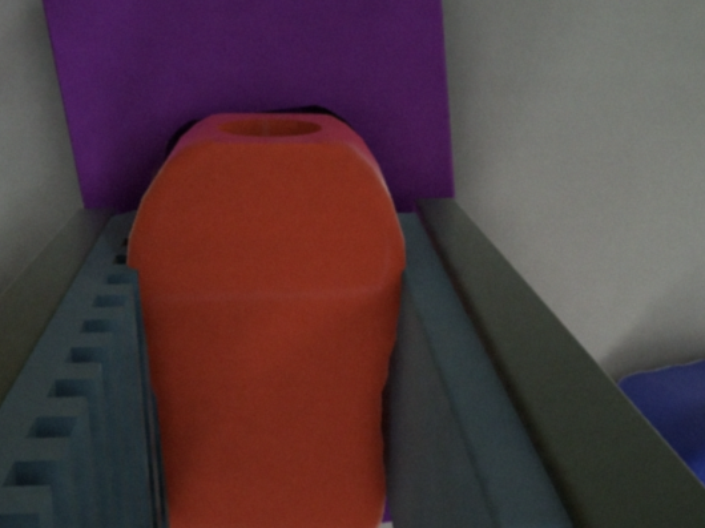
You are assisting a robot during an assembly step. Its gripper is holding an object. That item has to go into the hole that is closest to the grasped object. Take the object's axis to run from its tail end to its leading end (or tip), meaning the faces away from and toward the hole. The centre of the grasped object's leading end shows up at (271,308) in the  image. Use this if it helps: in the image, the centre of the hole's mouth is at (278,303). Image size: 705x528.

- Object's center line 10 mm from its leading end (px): (268,352)
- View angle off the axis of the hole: 22.2°
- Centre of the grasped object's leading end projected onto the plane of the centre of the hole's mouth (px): (272,286)
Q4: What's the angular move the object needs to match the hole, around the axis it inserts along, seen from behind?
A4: 7.3 degrees counterclockwise
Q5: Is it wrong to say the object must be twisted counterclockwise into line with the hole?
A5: No
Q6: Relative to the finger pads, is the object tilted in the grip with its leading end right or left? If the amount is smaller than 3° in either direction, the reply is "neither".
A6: neither
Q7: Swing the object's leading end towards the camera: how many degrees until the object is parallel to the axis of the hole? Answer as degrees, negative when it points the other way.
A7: 2.0
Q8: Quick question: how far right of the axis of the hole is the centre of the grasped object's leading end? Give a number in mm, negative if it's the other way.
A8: -0.6
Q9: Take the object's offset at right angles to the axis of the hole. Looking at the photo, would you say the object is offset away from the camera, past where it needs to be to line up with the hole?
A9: No
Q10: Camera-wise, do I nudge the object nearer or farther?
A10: farther
